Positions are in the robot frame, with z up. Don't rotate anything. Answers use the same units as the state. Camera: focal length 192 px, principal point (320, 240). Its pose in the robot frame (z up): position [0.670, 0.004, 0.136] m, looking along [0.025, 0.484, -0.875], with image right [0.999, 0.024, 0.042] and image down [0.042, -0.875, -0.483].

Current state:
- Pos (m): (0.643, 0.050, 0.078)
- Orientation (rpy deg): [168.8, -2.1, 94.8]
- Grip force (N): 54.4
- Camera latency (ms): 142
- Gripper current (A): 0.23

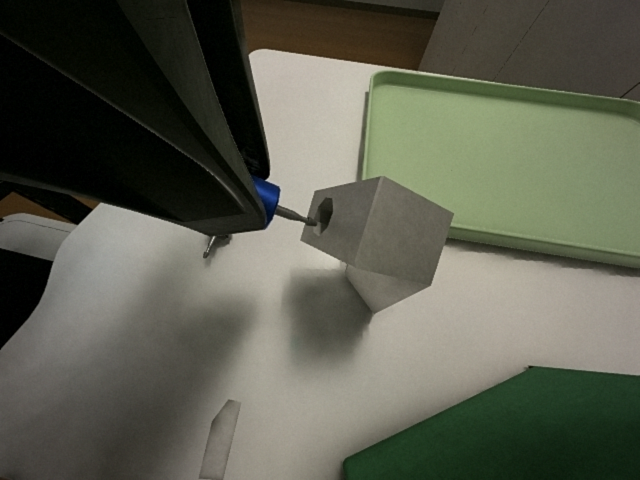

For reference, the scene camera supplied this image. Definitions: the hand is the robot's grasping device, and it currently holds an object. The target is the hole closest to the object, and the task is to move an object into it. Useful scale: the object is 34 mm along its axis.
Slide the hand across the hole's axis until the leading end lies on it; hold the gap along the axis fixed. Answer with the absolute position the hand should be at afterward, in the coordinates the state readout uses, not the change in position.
(0.644, 0.053, 0.081)
